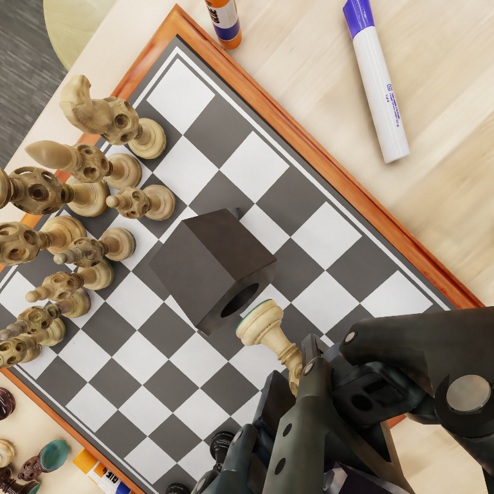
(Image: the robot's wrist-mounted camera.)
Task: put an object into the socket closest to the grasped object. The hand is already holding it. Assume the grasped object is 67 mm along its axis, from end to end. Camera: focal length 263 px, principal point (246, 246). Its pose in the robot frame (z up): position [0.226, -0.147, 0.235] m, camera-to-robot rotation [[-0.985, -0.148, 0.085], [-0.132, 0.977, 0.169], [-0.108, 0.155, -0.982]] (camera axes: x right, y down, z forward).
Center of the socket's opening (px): (240, 300)
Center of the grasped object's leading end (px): (254, 315)
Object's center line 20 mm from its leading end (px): (279, 345)
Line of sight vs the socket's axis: 77°
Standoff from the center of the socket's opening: 12 mm
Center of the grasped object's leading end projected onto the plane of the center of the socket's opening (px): (240, 299)
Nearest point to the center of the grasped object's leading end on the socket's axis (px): (254, 316)

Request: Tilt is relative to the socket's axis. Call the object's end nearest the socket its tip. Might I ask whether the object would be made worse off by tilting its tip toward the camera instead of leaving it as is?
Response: No

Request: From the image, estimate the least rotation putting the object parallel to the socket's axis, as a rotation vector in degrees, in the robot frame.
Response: [-4, -4, -2]

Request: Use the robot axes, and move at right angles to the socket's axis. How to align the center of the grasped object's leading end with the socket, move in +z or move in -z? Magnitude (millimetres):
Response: 1 mm -z

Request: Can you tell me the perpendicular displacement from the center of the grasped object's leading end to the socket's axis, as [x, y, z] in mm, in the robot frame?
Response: [-0.1, 0.3, -0.6]

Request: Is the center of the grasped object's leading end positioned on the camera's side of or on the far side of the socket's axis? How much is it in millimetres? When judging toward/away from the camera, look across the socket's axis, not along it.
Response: Can't tell exactly from this view: probably between 3 mm to the camera's side and 8 mm to the far side. A closer look or another angle would help.

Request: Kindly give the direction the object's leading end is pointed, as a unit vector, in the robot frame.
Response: [0.76, -0.45, -0.47]
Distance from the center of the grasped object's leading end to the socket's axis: 1 mm
